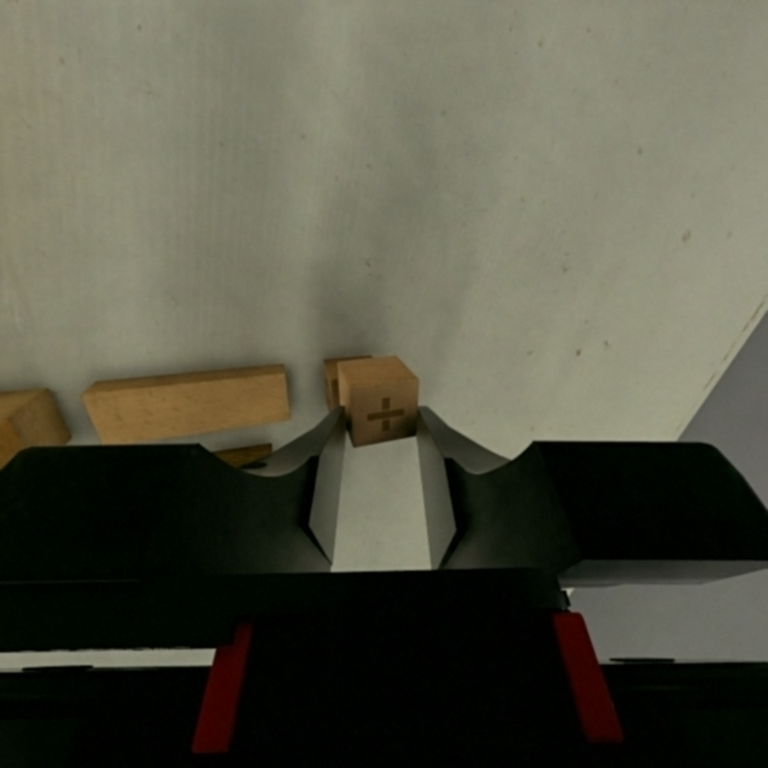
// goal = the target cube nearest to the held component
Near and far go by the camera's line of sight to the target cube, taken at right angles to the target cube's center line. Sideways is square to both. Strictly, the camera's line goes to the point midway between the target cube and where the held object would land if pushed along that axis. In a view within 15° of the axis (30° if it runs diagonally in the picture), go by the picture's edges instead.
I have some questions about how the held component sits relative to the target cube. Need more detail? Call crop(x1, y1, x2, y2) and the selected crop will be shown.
crop(280, 270, 470, 460)
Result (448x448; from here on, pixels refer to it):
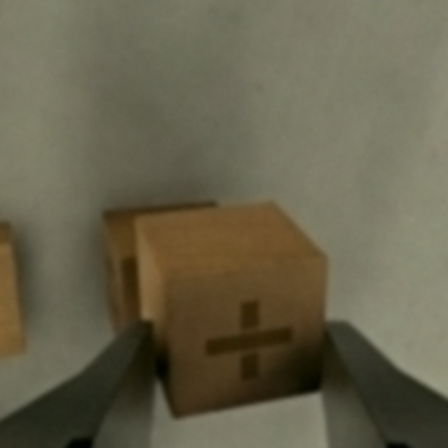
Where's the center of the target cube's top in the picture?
(187, 310)
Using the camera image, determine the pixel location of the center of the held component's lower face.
(207, 271)
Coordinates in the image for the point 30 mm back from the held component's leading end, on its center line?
(249, 340)
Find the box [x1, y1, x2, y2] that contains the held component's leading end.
[134, 199, 274, 341]
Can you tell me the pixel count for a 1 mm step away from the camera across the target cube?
3.7
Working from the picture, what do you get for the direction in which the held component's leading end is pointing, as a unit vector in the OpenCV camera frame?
[-0.30, -0.42, 0.86]
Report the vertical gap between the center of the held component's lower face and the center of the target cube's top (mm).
9 mm
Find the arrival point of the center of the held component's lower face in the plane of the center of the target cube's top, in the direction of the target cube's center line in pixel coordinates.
(197, 254)
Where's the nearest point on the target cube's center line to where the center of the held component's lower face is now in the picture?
(197, 328)
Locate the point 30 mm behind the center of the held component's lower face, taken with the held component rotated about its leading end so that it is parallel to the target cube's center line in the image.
(251, 341)
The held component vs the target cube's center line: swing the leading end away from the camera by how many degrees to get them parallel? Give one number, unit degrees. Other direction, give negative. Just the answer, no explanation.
-1
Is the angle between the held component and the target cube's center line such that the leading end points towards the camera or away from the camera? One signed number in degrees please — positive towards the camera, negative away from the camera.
-1
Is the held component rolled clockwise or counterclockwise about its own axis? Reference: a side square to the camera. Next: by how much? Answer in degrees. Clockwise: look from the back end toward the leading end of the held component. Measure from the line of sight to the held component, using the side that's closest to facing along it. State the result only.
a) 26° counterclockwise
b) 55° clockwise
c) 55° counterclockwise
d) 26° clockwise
d
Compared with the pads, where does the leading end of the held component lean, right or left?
left
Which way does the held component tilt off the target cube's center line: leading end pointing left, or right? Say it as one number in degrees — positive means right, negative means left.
0
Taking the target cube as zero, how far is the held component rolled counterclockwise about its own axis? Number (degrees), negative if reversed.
2
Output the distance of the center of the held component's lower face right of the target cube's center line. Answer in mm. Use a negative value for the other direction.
8
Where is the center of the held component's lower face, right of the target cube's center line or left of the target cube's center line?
right
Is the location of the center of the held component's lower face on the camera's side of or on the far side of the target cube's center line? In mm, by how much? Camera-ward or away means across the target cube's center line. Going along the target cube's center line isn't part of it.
camera's side, 12 mm
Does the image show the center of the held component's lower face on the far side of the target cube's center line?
no
